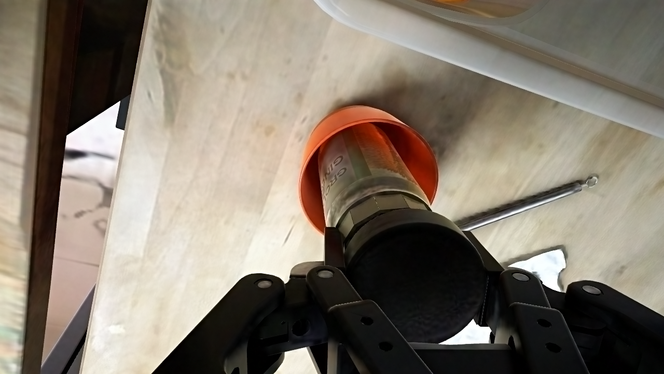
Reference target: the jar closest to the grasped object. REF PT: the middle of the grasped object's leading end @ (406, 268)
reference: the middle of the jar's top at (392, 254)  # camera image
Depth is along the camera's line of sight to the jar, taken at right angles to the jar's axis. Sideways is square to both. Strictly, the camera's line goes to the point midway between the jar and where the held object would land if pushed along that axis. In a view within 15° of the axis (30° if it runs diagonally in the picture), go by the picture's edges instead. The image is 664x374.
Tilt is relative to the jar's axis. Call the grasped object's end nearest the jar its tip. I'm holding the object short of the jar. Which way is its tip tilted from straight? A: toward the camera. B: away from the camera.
B
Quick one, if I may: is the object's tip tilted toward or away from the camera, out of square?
Away
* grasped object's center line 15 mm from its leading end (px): (415, 290)
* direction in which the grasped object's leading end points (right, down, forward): [-0.02, -0.29, 0.96]
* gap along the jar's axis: 10.6 mm
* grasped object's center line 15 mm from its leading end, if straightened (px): (418, 297)
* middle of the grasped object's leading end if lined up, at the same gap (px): (399, 271)
